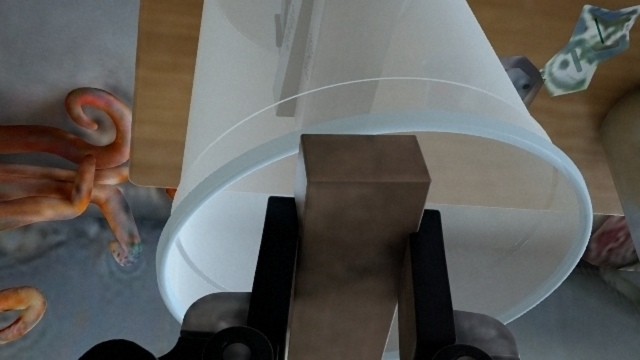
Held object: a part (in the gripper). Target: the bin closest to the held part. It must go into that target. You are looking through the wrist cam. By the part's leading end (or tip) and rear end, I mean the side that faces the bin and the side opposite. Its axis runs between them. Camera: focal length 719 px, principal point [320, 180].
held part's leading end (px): [337, 255]
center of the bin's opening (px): [376, 272]
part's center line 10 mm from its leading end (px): [343, 287]
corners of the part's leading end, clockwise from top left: [300, 132], [417, 133], [364, 345], [276, 348]
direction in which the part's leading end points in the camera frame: [-0.12, -0.67, 0.73]
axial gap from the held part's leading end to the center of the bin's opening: 6.3 mm
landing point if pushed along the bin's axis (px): [334, 233]
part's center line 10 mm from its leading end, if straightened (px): [343, 291]
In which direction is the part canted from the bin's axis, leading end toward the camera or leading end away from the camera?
away
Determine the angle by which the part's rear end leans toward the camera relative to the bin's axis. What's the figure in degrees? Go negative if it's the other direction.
8
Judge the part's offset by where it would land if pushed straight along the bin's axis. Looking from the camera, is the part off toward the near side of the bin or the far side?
Near side
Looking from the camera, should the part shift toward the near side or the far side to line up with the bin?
Far side
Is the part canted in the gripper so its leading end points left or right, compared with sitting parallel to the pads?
left
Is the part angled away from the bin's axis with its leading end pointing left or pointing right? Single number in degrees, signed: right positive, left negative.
-1
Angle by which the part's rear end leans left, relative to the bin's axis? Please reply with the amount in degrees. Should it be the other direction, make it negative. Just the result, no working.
-1
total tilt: 8 deg
